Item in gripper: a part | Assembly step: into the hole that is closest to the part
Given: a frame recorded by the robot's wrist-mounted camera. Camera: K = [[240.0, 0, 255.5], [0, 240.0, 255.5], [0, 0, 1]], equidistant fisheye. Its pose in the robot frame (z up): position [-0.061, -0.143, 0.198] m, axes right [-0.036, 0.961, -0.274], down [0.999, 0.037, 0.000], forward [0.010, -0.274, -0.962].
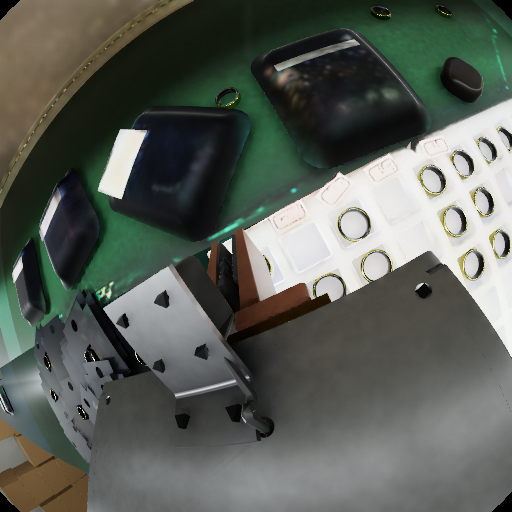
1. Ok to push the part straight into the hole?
Not yet. Swing the part's rear end 7° toward the bottom of the picture, pivoting on its leading end. Then slide it straight in.

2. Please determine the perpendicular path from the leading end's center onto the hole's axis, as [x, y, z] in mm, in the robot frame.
[0.1, -0.9, 0.0]

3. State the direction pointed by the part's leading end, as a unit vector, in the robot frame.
[0.11, 0.06, -0.99]

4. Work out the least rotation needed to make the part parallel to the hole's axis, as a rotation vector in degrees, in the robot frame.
[-3, 7, 0]

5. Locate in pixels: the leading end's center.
(256, 271)

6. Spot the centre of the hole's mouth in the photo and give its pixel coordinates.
(258, 270)

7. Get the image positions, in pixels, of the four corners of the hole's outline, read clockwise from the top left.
(233, 262), (266, 243), (285, 280), (250, 297)

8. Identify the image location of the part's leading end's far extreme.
(240, 275)

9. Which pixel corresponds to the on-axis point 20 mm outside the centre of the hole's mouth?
(249, 272)

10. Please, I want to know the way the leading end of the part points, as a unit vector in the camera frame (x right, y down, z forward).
[0.32, 0.12, 0.94]

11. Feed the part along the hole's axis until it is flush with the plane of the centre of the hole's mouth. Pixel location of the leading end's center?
(259, 270)
